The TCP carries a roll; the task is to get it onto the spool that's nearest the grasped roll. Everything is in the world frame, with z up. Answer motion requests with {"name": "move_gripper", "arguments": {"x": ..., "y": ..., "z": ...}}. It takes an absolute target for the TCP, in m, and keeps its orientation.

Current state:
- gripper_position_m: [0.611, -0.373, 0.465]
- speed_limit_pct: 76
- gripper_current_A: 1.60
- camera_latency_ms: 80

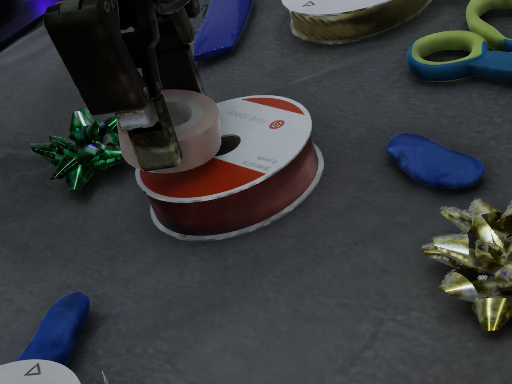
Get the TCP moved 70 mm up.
{"name": "move_gripper", "arguments": {"x": 0.611, "y": -0.373, "z": 0.535}}
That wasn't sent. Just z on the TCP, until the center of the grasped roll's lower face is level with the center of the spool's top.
{"name": "move_gripper", "arguments": {"x": 0.611, "y": -0.373, "z": 0.456}}
